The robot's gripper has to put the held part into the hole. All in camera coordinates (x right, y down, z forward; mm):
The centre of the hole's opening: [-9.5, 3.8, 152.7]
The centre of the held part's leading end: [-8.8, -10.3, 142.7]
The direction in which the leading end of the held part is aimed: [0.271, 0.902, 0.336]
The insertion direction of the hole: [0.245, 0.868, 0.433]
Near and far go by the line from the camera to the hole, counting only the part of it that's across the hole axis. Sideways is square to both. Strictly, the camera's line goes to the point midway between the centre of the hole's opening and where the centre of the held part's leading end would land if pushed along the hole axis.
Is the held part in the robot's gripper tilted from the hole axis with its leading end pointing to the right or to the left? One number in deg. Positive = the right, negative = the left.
+1

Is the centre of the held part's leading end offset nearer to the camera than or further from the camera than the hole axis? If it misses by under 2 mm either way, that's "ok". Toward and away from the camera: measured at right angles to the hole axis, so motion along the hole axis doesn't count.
Nearer

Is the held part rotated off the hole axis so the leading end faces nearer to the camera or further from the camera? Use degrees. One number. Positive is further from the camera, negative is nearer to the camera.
-6

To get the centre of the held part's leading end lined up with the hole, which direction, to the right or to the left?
Left
